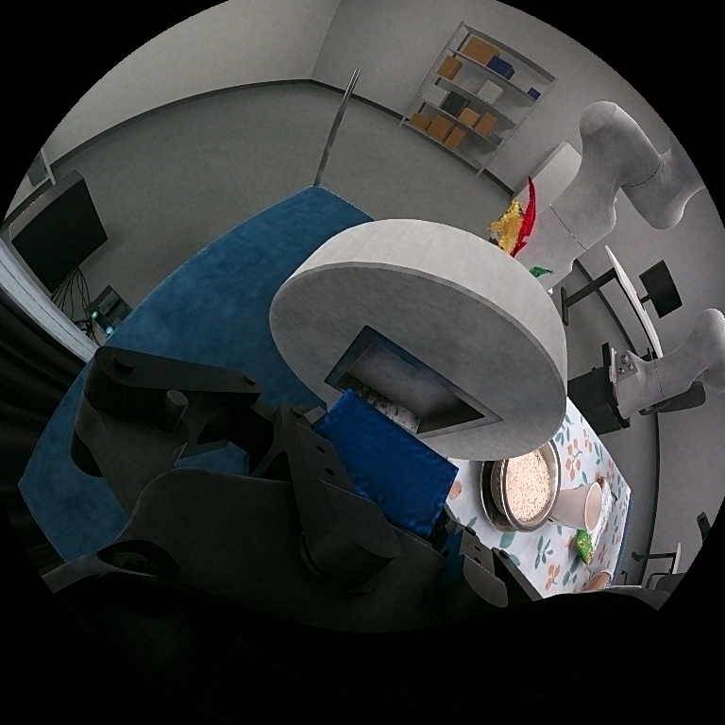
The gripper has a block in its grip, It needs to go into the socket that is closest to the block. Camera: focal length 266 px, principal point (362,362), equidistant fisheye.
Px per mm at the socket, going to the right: 1.9
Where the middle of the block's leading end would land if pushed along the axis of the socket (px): (398,406)

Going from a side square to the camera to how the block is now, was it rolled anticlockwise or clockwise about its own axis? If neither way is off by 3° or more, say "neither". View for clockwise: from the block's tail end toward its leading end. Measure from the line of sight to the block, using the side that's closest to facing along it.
Clockwise

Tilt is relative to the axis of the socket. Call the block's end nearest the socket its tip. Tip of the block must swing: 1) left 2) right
1

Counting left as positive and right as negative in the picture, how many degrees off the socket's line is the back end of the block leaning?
6°
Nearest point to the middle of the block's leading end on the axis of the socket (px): (381,444)

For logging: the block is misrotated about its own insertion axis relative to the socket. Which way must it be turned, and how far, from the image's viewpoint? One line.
clockwise 6 degrees

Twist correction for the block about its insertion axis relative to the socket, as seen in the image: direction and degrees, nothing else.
clockwise 6°
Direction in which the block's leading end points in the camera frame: [0.51, -0.62, 0.60]
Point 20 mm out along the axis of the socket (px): (386,431)

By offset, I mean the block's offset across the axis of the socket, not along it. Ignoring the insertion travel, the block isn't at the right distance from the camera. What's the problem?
It's too far from the camera.

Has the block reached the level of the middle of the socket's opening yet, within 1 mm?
No

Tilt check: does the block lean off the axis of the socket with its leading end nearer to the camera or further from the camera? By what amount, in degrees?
Further, 10°
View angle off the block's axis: 66°
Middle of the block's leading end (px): (379,448)
